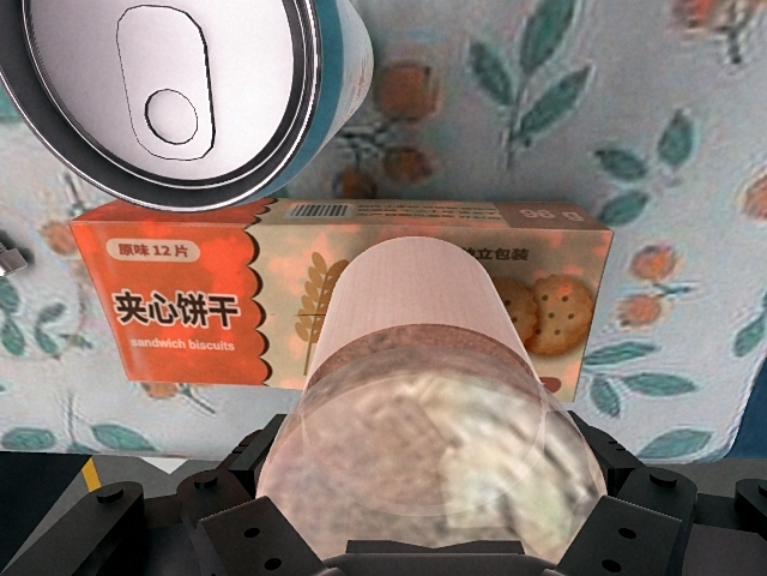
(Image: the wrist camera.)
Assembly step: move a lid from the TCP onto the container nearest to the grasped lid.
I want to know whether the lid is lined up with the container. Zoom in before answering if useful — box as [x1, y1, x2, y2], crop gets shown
[230, 116, 690, 576]
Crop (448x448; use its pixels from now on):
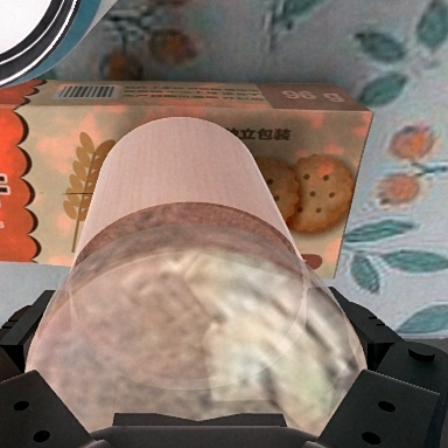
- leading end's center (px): (190, 365)
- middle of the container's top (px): (186, 301)
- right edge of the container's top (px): (304, 295)
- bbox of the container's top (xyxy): [72, 202, 304, 381]
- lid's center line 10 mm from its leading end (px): (192, 396)
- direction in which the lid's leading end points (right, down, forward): [0.04, -0.30, 0.95]
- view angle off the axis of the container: 43 degrees
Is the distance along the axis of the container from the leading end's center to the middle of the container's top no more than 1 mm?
no
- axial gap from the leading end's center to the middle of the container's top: 27.5 mm
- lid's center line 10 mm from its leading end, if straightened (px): (193, 400)
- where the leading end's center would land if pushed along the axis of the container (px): (185, 292)
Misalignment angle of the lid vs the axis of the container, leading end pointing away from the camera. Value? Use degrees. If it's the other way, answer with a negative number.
9
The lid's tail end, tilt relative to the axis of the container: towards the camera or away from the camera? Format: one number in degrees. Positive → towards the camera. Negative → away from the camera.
9
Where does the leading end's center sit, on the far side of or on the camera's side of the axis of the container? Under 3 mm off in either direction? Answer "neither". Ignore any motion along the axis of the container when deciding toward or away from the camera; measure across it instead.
camera's side
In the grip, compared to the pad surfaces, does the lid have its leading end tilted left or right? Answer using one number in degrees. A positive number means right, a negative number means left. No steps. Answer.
0
